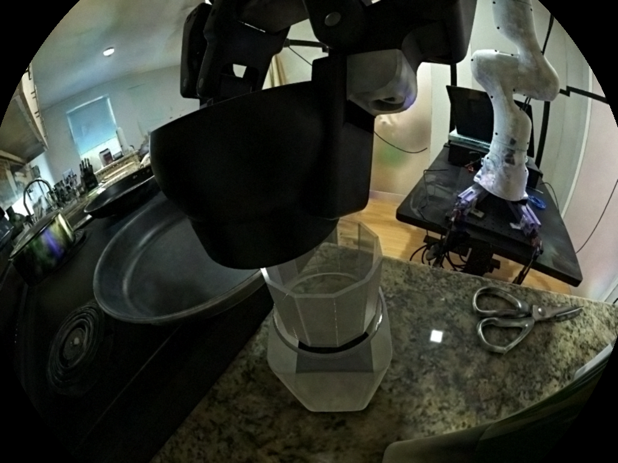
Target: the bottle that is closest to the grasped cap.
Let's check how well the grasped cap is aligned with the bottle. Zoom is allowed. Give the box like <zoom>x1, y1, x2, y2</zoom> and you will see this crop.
<zoom>150, 20, 470, 340</zoom>
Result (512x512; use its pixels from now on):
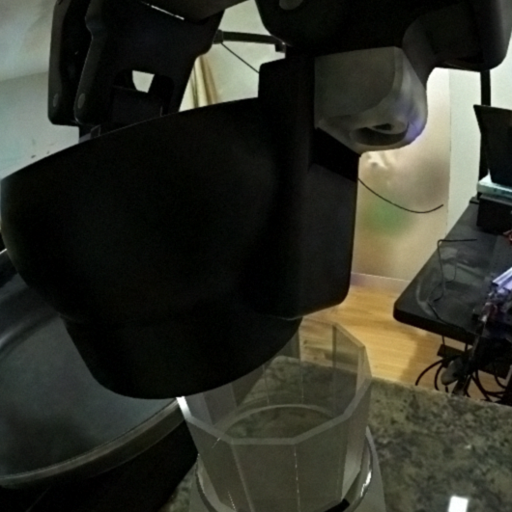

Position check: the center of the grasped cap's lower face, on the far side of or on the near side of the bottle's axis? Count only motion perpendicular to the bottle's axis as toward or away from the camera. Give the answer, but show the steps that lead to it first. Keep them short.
Bottom at (191,316), bottle at (270,365)
Gap along the axis ≈ 10.2 mm
Pushed straight on, it lands at (201,354)
Its miss has a component of 24.6 px to the far side
Scale that way ≈ 2.89 px/mm
Offset = 24.6 / 2.89 = 8.5 mm
Final answer: far side

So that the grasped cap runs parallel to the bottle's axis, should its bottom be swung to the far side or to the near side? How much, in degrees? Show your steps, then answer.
If it were straight, the grasped cap would be seen about 60° from end-on
It's seen about 60° from end-on
Its back end leans 60 - 60 = 0°
Final answer: 0°

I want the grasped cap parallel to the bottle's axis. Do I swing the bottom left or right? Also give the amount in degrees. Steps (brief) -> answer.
Bottom at (191,316)
30 mm back along its center line: (147,176)
If it were straight, that would be at (156,173)
The difference has a component of 8.9 px left
At about 5.71 px/mm, that's 8.9 / 5.71 = 1.6 mm
Its back end leans asin(1.6 / 30) = 3° that way, so its bottom points right
Final answer: left, 3°

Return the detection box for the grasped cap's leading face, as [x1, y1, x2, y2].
[88, 264, 304, 400]

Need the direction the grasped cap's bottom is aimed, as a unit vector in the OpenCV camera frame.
[0.18, 0.78, 0.59]
